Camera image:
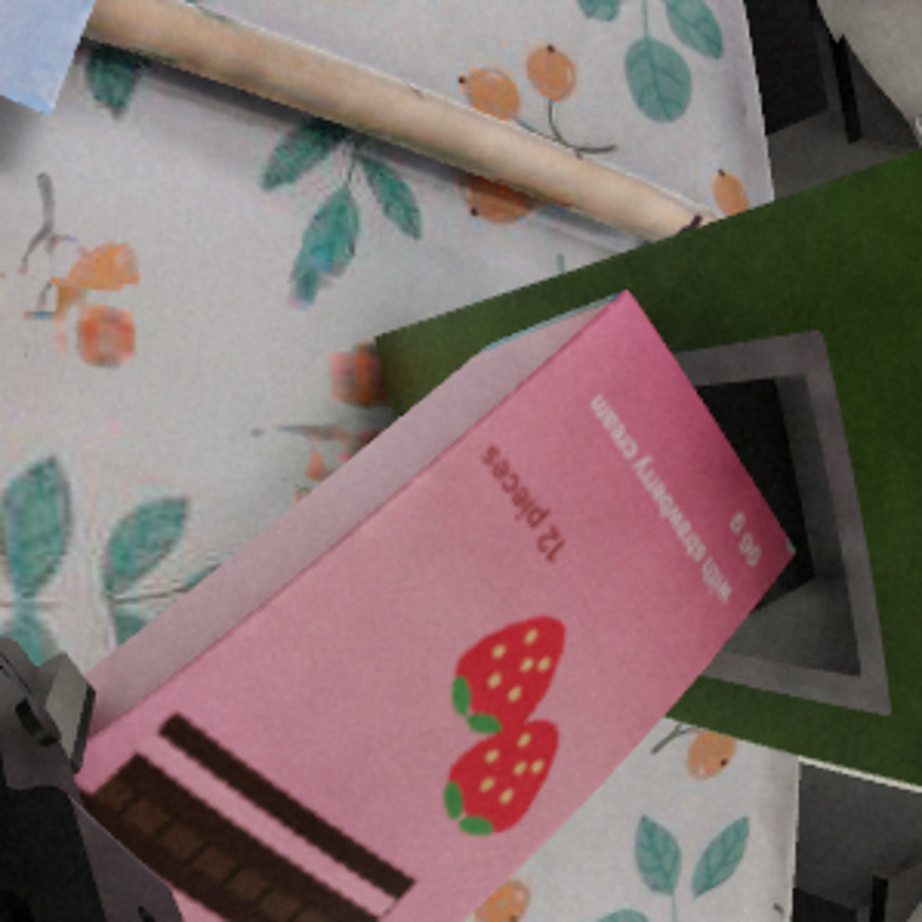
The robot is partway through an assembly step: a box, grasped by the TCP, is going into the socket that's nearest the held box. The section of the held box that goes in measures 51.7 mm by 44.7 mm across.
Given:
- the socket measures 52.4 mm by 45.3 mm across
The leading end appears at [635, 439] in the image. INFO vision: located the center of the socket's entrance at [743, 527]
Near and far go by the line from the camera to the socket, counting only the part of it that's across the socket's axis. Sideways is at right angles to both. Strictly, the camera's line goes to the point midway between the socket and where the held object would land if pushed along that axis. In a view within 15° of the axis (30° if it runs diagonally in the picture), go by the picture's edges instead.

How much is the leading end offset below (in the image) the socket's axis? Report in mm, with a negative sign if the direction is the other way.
-21.3
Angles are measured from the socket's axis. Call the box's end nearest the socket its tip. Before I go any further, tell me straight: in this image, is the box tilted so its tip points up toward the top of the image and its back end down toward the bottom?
Yes
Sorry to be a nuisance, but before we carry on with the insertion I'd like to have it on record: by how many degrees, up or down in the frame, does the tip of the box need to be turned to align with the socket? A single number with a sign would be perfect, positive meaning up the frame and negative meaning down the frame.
-22°
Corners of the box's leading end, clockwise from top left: [489, 343], [631, 281], [801, 548], [636, 556]
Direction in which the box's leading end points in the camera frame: [0.73, -0.52, 0.44]
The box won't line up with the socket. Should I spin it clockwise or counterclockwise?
Spin it 4° clockwise.
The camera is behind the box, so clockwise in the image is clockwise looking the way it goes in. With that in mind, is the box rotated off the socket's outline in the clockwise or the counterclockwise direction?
It's rotated off in the counterclockwise direction.
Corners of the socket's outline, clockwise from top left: [635, 394], [805, 370], [861, 677], [689, 646]
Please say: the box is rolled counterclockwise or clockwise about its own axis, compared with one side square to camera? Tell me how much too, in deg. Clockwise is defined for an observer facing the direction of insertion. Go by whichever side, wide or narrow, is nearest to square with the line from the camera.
Clockwise, 20°
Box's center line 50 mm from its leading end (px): [426, 638]
